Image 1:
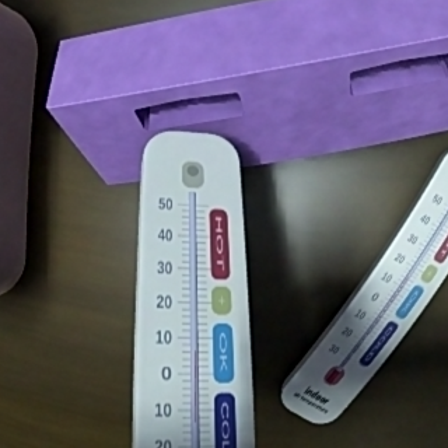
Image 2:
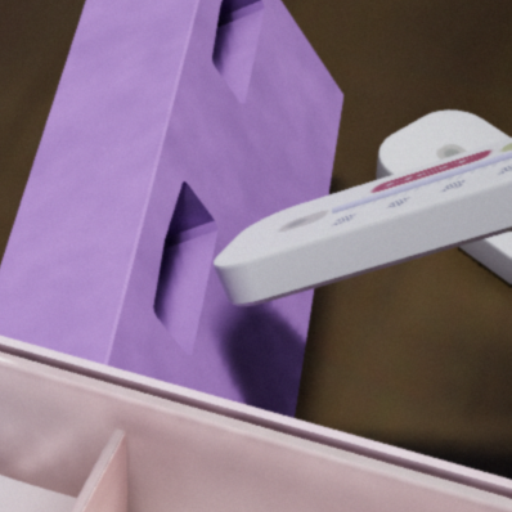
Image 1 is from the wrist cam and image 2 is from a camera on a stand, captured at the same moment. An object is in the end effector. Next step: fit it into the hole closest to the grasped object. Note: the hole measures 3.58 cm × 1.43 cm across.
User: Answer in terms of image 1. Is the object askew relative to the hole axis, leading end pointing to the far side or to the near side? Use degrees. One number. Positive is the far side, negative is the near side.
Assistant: -2

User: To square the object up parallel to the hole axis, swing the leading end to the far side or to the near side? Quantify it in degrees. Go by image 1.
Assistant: far side, 2 degrees

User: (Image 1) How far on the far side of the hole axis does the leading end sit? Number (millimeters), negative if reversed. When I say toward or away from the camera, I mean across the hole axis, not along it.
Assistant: +3.5

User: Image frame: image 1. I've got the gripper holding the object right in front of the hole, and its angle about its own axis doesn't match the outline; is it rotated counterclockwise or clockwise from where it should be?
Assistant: It's rotated 24° clockwise from where it should be.

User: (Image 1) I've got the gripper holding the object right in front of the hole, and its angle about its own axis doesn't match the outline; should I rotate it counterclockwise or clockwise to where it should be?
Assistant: Rotate it 24° counterclockwise.

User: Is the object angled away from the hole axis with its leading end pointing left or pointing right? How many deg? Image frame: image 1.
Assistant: 0 degrees
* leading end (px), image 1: [190, 137]
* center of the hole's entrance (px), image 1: [189, 111]
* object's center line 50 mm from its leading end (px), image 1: [191, 285]
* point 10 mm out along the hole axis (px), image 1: [189, 136]
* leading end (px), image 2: [233, 267]
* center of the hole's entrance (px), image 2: [185, 264]
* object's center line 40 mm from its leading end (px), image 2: [438, 204]
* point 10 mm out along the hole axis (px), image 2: [232, 248]
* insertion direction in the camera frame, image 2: [-0.80, 0.29, 0.52]
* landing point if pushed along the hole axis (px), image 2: [194, 280]
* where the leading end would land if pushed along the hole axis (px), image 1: [189, 117]

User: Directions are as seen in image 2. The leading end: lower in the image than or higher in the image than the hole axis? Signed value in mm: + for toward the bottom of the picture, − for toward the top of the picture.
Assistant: +3.2

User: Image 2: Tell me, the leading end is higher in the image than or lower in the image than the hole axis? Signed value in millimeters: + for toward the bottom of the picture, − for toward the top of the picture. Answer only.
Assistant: +3.2
